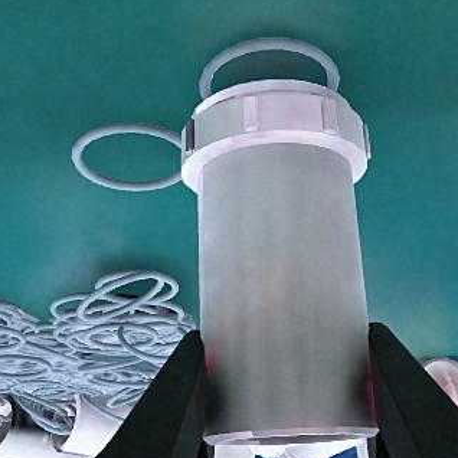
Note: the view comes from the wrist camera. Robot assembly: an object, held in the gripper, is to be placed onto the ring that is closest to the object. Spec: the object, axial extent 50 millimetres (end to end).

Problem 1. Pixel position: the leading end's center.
(270, 118)
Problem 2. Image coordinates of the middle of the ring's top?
(269, 89)
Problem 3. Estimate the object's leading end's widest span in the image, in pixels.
161
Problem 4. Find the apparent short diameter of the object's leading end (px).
75
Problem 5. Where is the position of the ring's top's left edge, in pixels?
(199, 95)
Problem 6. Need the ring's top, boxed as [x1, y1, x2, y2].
[199, 43, 339, 128]
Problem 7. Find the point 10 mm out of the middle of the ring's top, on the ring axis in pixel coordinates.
(272, 138)
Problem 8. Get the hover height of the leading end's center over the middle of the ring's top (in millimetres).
7.1
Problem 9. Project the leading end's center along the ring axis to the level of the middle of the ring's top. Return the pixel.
(268, 83)
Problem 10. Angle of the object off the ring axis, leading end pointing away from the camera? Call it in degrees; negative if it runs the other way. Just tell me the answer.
-7
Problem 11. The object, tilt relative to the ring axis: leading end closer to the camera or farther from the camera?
Closer
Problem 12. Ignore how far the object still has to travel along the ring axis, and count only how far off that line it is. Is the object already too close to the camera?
Yes
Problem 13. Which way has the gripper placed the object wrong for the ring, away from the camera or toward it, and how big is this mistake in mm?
Toward the camera, 1.7 mm.
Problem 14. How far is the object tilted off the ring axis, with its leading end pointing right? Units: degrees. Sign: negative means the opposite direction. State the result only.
0
